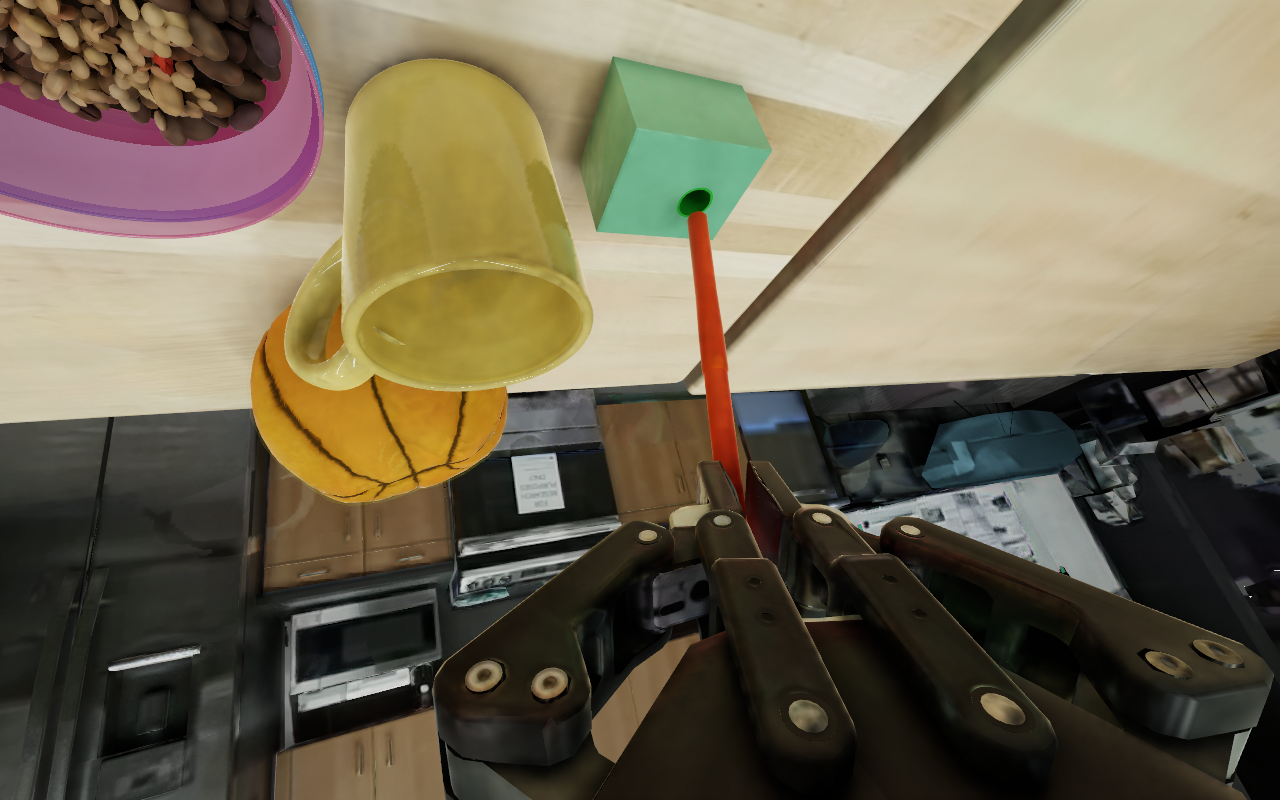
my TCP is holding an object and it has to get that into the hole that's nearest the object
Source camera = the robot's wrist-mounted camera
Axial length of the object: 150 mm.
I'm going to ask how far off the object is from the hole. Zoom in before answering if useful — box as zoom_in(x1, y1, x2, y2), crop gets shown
zoom_in(610, 150, 730, 270)
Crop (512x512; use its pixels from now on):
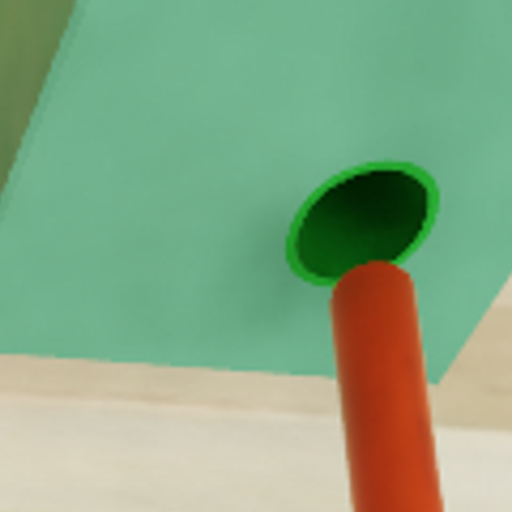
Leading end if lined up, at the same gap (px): (387, 294)
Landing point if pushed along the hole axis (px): (346, 231)
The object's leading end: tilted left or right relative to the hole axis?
Right
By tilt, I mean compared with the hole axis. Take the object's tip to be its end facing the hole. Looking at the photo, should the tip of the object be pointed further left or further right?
It should be pointed further left.
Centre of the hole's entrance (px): (361, 226)
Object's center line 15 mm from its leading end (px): (383, 399)
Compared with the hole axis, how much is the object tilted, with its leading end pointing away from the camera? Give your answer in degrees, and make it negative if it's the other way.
11
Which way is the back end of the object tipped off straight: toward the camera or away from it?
The back end is tipped toward the camera.
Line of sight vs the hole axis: 50°
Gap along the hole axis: 10 mm
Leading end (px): (371, 299)
